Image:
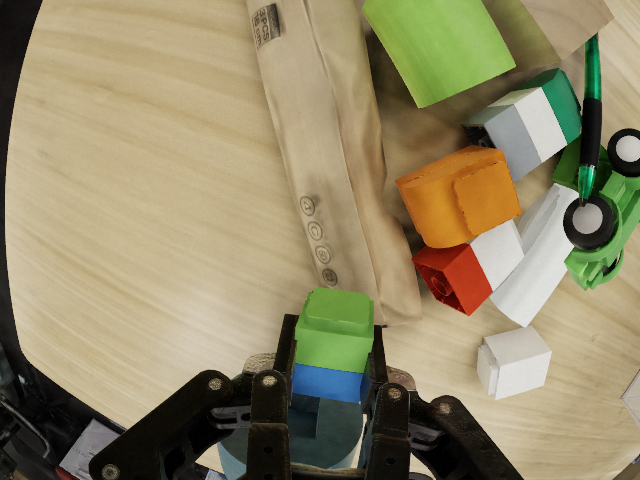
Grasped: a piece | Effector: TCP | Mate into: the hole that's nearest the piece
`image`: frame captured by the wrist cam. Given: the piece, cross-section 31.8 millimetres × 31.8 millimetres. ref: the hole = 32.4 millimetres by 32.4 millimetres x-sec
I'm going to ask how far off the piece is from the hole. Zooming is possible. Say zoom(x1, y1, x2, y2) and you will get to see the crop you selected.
zoom(230, 270, 440, 480)
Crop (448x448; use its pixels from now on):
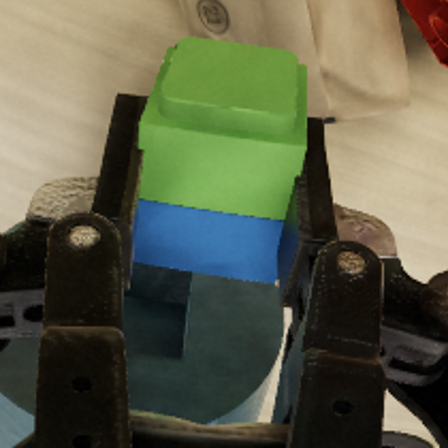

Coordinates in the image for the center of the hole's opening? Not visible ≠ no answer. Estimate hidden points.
x=123, y=301

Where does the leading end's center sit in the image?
x=212, y=226

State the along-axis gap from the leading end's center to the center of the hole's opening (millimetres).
23.2

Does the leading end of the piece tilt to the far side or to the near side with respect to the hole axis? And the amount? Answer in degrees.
0 degrees

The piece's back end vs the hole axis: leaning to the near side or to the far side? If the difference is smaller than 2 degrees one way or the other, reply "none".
none

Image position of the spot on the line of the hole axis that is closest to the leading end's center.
x=127, y=237

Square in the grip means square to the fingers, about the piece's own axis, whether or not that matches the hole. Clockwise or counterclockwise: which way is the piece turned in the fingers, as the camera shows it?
clockwise

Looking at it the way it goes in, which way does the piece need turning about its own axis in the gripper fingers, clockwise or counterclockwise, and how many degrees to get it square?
5° counterclockwise

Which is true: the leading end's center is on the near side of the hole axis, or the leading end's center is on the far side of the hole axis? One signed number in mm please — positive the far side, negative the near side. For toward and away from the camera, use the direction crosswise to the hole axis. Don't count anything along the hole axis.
+6.7

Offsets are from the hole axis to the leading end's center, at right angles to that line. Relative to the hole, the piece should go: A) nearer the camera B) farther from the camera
A

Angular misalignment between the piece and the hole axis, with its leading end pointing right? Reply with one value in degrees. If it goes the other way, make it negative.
+1

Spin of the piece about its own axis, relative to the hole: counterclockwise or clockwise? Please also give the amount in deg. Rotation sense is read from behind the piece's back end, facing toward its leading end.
5 degrees clockwise

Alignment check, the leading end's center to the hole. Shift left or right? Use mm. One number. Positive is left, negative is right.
+19.3

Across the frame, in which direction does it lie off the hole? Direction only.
right

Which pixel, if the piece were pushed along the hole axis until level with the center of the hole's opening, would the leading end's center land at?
x=202, y=290

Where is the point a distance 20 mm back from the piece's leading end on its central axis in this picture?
x=221, y=161

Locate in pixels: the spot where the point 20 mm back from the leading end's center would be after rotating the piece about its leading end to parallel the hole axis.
x=222, y=161
